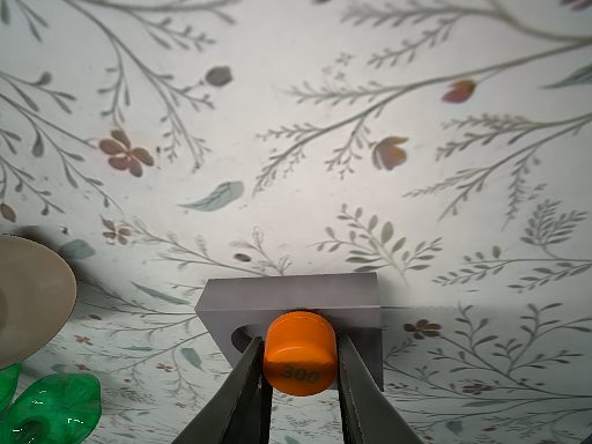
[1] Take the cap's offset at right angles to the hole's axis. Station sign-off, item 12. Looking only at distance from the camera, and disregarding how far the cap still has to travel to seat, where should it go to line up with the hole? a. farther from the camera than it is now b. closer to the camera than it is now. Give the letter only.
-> a

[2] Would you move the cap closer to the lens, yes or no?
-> No

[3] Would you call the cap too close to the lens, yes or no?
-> Yes

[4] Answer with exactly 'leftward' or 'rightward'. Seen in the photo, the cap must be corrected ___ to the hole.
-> leftward

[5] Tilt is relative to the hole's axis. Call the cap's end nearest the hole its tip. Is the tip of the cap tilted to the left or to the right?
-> The tip is tilted to the left.

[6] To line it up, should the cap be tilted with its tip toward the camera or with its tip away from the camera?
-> Tilt it 14° with its tip toward the camera.

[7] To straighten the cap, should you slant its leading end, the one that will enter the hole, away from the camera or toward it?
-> toward

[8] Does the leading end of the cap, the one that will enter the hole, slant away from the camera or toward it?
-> away
